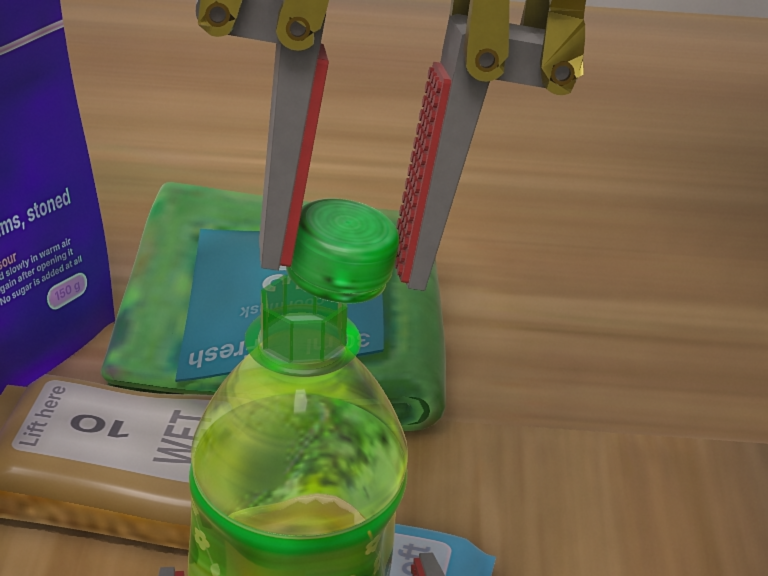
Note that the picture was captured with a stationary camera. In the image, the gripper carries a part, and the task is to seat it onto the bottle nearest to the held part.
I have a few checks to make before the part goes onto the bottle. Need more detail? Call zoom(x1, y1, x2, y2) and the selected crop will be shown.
zoom(230, 160, 480, 410)
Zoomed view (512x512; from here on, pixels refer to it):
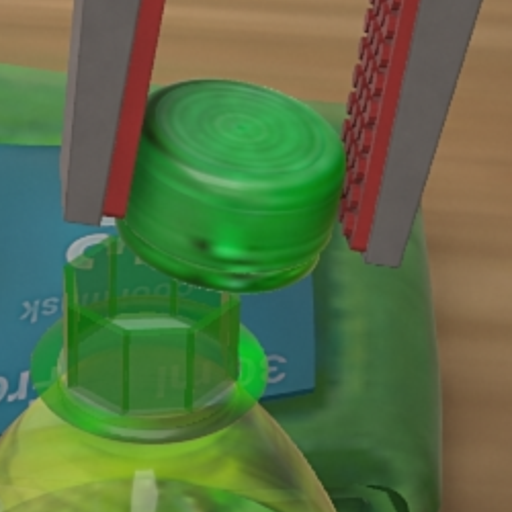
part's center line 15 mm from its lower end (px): (238, 141)

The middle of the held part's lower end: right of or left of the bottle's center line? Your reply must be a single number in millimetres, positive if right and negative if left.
+9

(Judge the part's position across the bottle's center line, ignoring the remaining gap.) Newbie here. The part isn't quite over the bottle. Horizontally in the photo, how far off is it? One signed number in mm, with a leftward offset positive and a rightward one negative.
-9 mm
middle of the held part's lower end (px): (217, 235)
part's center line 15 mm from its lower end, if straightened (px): (220, 142)
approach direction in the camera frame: [-0.05, 0.81, 0.58]

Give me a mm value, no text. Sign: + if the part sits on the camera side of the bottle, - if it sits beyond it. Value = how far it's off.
-7

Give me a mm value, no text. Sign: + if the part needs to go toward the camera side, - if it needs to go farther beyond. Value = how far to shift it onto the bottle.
7
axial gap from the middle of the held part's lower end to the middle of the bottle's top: 3 mm
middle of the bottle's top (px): (151, 283)

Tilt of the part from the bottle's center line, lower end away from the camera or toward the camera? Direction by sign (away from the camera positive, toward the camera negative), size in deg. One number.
-3

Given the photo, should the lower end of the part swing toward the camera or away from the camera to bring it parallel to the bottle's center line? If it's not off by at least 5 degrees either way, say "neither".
neither
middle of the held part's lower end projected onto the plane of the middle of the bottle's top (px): (216, 253)

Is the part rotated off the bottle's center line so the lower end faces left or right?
left
